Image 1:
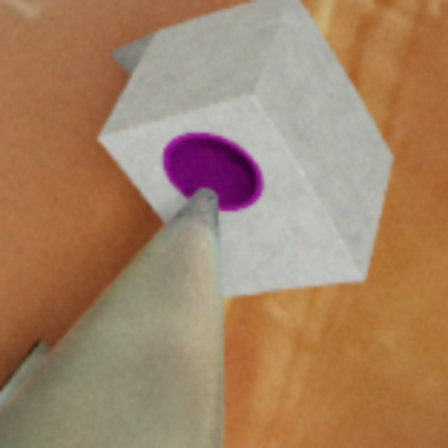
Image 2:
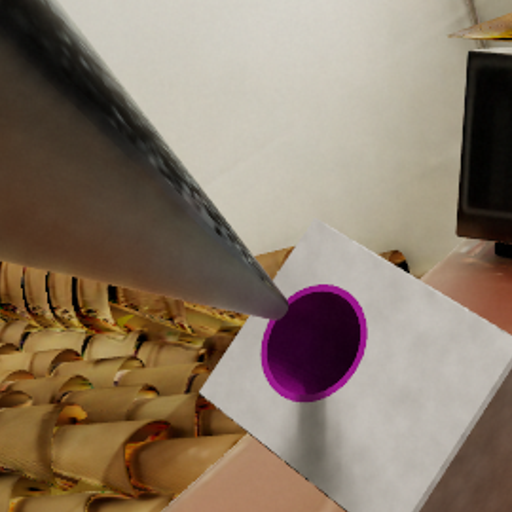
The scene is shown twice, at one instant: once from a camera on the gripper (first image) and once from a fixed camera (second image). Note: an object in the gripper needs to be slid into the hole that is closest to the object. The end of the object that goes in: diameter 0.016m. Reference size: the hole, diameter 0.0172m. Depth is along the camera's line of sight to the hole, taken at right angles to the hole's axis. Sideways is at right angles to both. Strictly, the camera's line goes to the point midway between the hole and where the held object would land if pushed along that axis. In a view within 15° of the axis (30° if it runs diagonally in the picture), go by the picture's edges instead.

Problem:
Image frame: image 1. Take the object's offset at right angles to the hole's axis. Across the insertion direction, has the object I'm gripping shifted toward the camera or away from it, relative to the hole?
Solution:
It has shifted toward the camera.
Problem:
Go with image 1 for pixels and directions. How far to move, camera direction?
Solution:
2 mm away from the camera.
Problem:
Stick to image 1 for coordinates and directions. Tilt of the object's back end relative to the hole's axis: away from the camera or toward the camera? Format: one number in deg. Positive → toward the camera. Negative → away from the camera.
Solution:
1
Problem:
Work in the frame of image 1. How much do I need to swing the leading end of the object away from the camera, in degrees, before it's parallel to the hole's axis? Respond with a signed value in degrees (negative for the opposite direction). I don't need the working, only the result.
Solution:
-1
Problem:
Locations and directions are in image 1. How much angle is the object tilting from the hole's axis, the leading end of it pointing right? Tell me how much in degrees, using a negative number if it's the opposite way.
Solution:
-1
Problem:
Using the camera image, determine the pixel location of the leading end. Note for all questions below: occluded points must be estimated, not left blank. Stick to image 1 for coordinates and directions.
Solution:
[208, 190]
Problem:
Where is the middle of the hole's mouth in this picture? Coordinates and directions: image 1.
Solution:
[212, 172]
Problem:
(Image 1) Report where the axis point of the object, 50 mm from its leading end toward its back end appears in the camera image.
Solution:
[148, 358]
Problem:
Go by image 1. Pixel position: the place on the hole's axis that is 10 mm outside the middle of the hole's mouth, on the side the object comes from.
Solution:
[201, 199]
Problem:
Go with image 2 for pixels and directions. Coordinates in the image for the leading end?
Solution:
[284, 312]
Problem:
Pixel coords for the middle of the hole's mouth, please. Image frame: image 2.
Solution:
[312, 342]
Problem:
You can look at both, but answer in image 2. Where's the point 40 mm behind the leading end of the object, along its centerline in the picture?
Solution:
[93, 191]
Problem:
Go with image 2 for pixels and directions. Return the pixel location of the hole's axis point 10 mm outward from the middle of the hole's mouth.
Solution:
[277, 323]
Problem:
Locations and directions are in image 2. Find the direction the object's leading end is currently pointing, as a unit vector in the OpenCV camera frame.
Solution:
[0.35, 0.32, 0.88]
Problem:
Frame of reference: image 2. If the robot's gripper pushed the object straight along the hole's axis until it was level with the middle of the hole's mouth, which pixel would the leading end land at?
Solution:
[315, 329]
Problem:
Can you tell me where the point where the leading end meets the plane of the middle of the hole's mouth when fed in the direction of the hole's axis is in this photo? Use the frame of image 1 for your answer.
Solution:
[218, 166]
